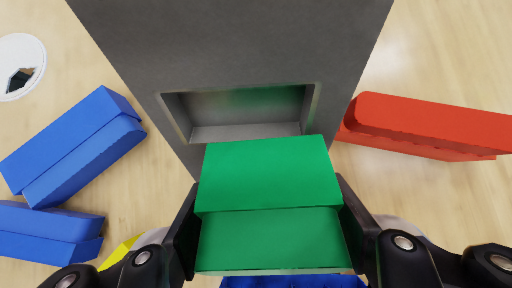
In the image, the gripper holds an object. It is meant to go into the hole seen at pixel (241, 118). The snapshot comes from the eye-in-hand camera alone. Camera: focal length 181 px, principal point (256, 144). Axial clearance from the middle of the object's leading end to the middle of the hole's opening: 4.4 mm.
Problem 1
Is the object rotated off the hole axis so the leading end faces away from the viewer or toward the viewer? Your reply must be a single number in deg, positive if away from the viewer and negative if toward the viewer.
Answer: 1
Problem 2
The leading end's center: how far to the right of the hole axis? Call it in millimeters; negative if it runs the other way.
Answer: 13.0
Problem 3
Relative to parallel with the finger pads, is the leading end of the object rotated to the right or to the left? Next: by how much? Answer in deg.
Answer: Right, 1°
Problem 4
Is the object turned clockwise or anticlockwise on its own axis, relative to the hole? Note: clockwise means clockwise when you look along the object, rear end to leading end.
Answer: Anticlockwise
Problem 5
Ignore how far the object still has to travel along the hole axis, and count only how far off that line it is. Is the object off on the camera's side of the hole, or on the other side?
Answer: the other side
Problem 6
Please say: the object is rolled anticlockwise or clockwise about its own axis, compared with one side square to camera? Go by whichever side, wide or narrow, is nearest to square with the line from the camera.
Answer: Anticlockwise
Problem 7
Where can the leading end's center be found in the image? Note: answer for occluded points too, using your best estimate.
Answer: (265, 155)
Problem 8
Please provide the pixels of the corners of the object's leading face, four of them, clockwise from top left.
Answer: (206, 143), (322, 133), (314, 165), (220, 171)
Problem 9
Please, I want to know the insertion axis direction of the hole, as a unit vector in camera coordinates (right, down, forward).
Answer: [-0.01, -0.79, 0.62]
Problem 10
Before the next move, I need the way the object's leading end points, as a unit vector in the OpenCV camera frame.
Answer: [-0.01, -0.78, 0.63]
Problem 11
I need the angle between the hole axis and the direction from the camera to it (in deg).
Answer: 44°
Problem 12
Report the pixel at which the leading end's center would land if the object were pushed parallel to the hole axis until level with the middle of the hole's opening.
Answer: (264, 149)
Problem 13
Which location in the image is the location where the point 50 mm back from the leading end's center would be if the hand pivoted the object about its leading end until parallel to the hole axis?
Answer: (269, 249)
